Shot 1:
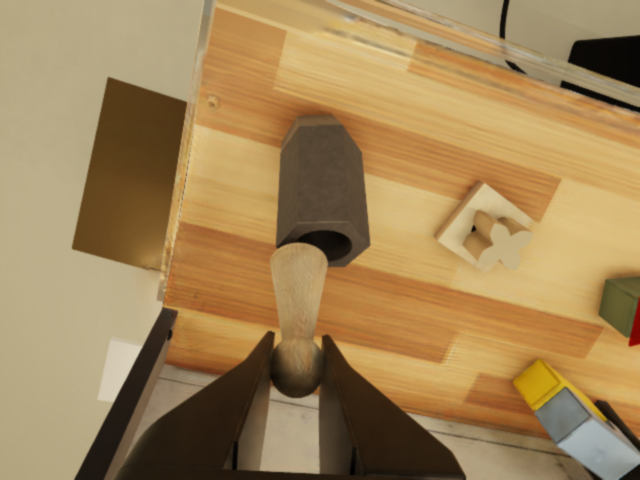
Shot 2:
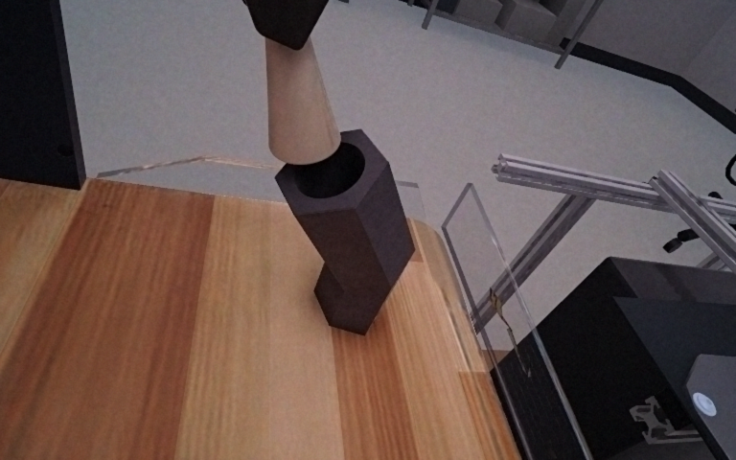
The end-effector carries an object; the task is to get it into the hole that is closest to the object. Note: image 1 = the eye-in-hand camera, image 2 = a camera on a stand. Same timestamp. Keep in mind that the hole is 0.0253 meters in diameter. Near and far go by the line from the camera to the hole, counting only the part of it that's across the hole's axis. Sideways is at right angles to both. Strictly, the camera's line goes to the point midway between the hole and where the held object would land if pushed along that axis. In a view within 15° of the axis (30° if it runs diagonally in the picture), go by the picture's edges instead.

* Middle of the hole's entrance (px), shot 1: (323, 246)
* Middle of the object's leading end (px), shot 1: (299, 262)
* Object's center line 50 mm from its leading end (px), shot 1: (297, 364)
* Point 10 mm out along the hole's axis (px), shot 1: (323, 266)
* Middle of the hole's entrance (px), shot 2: (329, 169)
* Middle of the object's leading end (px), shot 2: (305, 142)
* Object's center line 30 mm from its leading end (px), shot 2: (291, 58)
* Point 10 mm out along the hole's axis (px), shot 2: (319, 148)
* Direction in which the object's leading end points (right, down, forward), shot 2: [0.02, 0.65, 0.76]
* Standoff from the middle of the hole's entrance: 6.4 mm
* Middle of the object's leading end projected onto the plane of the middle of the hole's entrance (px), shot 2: (311, 155)
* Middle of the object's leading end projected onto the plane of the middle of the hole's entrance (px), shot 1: (299, 250)
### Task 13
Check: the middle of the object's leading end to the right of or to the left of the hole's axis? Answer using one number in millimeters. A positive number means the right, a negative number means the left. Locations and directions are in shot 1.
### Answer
-10.5
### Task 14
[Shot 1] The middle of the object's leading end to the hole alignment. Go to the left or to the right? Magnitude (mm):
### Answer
Right, 10.5 mm
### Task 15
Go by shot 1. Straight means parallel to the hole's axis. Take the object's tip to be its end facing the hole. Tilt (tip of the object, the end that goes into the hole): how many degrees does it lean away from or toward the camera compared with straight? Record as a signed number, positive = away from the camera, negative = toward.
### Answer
14°
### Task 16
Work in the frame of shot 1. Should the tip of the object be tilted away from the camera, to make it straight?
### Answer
No
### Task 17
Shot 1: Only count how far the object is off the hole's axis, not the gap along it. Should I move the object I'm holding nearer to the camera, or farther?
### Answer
I should move it nearer.
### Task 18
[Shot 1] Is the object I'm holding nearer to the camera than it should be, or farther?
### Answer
It's farther than it should be.
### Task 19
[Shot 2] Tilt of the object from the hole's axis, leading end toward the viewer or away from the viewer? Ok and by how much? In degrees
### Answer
Toward, 1 deg
